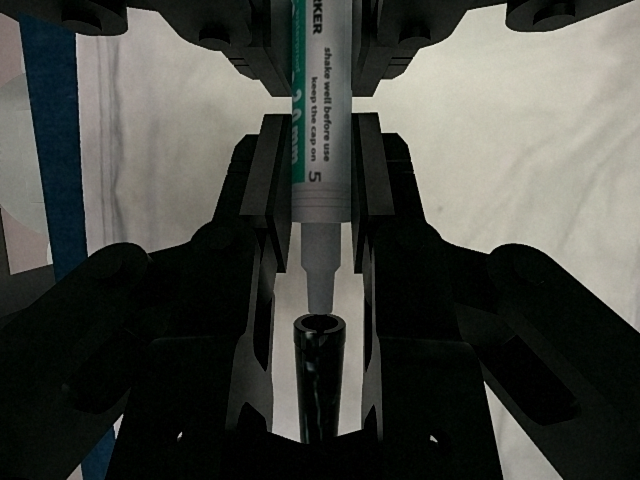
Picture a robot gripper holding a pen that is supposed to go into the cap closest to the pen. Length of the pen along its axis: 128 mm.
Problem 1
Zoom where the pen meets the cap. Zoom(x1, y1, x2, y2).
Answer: zoom(230, 220, 410, 400)
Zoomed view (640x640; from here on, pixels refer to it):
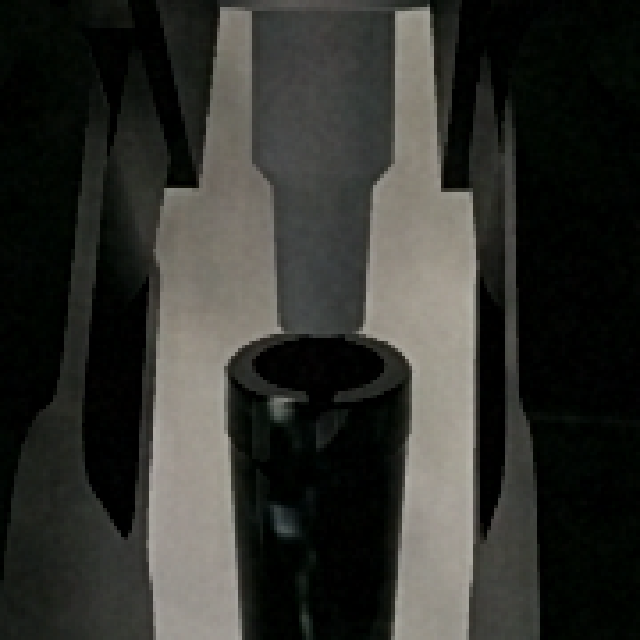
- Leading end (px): (320,406)
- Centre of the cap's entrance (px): (319,364)
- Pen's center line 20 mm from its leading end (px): (322,155)
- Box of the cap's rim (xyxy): [253, 338, 384, 392]
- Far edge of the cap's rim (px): (319,338)
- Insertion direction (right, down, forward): [-0.01, 0.99, 0.16]
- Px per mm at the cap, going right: 11.4
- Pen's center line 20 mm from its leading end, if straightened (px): (322,160)
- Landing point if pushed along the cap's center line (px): (320,414)
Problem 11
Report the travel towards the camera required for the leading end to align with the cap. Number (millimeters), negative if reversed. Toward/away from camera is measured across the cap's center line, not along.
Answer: -10
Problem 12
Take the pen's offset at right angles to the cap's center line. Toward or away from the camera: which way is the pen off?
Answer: Toward the camera
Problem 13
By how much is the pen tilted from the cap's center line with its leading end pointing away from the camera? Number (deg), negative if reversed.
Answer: -6
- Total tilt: 6 degrees
